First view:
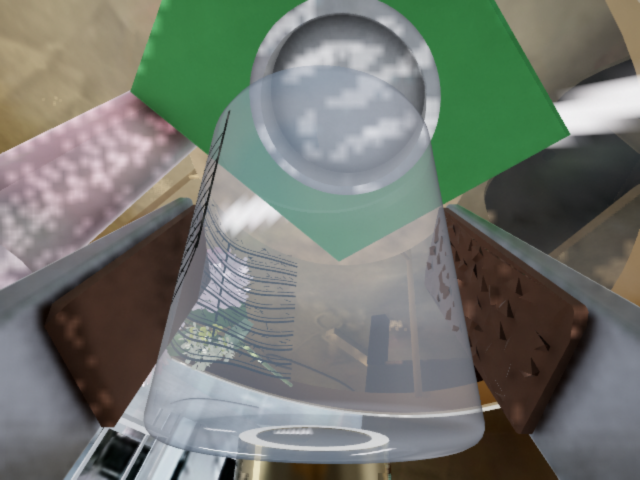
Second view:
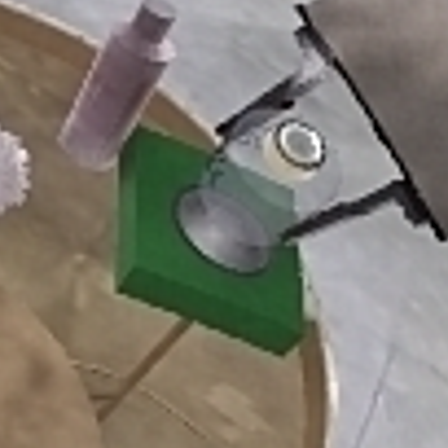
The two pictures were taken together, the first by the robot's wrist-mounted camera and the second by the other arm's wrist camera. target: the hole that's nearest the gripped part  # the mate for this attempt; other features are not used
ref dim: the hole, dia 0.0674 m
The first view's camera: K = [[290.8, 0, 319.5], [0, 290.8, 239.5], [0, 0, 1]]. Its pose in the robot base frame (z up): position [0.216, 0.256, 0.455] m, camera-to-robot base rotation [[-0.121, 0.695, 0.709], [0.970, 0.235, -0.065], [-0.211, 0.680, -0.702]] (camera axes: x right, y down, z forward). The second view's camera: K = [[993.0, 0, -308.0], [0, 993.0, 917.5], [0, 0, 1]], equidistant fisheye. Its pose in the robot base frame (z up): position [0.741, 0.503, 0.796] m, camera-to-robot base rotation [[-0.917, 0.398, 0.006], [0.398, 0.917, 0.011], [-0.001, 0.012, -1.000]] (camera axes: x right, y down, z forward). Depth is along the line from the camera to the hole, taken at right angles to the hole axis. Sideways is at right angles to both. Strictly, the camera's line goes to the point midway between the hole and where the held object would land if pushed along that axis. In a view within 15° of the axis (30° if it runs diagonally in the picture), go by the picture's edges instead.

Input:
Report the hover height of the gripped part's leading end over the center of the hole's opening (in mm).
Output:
35.4 mm
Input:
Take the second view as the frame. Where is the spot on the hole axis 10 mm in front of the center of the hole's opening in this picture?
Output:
(231, 221)
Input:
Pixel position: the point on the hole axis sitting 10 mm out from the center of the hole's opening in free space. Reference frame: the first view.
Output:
(334, 126)
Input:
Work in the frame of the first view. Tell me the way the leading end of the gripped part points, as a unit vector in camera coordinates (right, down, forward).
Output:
[0.02, -0.90, 0.44]
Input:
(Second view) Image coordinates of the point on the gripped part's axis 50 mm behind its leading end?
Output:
(274, 171)
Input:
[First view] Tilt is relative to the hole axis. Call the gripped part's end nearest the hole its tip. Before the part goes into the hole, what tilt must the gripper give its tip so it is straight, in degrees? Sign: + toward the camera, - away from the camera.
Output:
-15°
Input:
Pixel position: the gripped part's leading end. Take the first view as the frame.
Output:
(321, 159)
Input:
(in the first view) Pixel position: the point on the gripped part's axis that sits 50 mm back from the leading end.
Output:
(317, 313)
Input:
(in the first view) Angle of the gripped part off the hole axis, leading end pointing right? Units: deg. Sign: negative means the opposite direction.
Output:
-17
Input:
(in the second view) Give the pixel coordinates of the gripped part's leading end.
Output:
(248, 199)
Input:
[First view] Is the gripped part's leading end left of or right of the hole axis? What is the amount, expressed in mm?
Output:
right, 0.3 mm
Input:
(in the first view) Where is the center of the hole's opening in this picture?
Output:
(339, 116)
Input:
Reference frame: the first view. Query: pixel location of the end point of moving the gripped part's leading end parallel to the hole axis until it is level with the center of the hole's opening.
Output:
(339, 117)
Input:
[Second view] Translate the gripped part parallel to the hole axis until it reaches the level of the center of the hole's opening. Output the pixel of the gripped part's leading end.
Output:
(224, 229)
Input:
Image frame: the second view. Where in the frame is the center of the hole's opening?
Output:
(224, 229)
